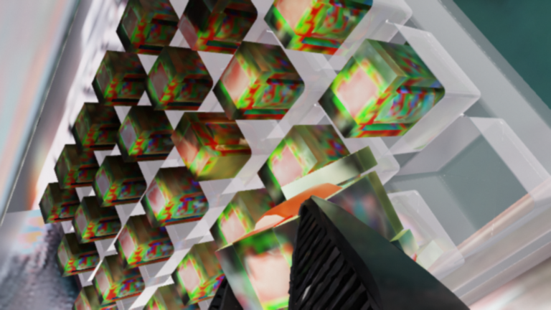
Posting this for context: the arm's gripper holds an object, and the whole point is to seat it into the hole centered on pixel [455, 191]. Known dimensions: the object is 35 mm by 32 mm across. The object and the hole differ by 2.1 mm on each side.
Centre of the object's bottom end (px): [360, 206]
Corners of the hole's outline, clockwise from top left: [387, 178], [462, 110], [540, 206], [447, 269]
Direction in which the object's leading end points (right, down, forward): [0.58, -0.24, 0.77]
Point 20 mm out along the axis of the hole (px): [425, 197]
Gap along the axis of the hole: 31.8 mm
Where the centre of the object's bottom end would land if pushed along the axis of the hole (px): [411, 196]
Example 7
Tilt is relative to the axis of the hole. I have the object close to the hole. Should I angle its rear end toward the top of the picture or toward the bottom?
Top
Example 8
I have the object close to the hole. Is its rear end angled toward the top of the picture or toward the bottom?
Bottom
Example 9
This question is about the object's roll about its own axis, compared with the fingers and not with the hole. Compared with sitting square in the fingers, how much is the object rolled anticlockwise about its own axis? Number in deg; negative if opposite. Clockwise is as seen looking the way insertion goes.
-15
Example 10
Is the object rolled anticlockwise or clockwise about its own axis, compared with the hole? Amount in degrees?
17° clockwise
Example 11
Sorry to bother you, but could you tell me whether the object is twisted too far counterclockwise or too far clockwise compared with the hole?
Clockwise
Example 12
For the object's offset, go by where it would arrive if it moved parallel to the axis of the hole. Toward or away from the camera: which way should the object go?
Toward the camera
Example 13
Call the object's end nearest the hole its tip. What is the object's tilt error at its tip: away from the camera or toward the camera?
The tip is off by 7° away from the camera.
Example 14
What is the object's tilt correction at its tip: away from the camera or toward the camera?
The tip needs 7° toward the camera.
